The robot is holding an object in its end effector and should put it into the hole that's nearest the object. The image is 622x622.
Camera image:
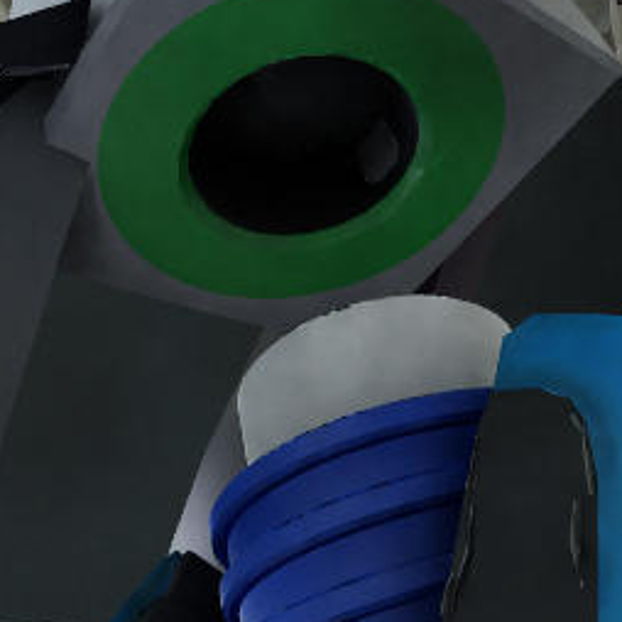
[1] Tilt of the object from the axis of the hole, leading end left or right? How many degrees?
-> 3° right
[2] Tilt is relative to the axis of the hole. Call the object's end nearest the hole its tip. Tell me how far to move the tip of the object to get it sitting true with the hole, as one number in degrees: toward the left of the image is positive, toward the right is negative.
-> 3°
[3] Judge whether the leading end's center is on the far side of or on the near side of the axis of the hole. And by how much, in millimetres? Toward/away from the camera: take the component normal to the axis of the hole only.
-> 2.0 mm to the far side
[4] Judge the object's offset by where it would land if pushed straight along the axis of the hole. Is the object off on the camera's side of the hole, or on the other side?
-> the other side
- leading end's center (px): (378, 379)
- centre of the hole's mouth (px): (307, 160)
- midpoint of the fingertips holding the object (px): (442, 546)
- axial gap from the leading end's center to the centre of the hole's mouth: 35.8 mm
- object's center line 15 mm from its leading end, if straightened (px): (419, 493)
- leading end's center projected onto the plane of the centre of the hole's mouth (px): (307, 171)
